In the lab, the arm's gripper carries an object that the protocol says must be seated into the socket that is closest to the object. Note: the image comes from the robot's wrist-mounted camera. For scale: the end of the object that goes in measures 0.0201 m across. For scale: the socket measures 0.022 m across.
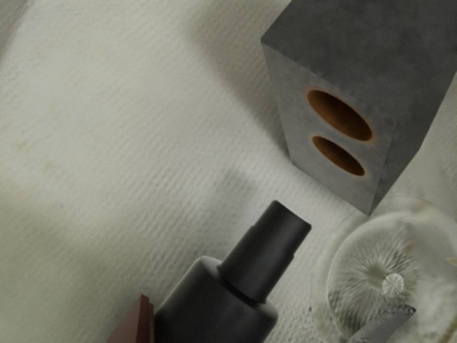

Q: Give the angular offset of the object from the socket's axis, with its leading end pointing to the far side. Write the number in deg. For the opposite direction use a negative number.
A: -9
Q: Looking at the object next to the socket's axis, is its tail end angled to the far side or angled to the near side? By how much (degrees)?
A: far side, 9°
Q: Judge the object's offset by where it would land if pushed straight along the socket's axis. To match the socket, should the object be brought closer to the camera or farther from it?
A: Closer
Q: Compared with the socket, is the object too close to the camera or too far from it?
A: Too far
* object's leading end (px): (293, 212)
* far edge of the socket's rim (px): (333, 162)
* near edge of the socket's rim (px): (343, 149)
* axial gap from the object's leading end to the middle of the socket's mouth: 24.1 mm
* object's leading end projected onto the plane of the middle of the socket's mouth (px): (333, 160)
